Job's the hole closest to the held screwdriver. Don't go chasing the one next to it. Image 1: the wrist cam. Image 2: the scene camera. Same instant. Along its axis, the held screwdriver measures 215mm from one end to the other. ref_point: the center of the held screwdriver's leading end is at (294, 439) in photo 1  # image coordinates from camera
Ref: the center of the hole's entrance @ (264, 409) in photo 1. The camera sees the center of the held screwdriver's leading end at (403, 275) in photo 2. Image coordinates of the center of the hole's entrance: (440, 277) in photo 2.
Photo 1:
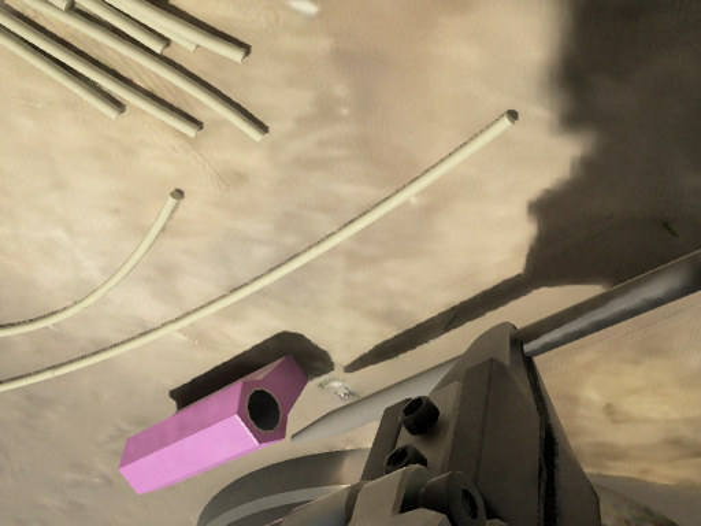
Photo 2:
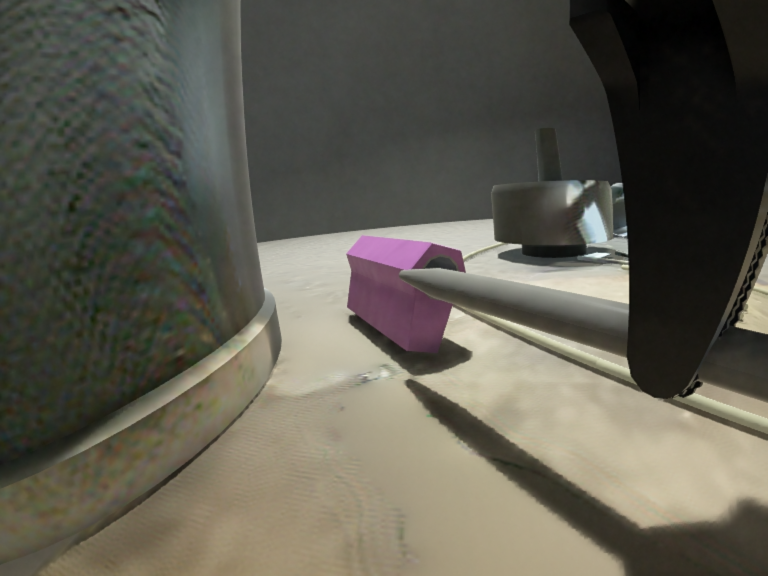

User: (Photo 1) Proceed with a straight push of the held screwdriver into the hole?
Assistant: Not yet. Swing the held screwdriver's tail end 2° farther from the camera, pivoting on its leading end. Shift the held screwdriver 9.4 mm up in the image and 4.9 mm closer to the camera. Then guide it straight in.
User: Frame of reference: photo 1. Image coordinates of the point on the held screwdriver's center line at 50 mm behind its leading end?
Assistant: (457, 371)
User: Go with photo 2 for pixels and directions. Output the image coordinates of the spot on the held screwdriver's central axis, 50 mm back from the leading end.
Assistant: (596, 322)
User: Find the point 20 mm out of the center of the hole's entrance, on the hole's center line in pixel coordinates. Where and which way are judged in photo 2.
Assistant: (492, 291)
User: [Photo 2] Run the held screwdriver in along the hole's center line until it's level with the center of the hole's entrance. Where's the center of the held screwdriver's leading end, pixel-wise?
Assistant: (401, 274)
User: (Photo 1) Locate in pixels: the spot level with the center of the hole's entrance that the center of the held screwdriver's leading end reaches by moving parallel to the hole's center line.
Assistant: (291, 440)
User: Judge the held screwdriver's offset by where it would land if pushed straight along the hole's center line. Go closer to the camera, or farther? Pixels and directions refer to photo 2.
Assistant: Farther.
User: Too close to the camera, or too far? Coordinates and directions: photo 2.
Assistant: Too close.
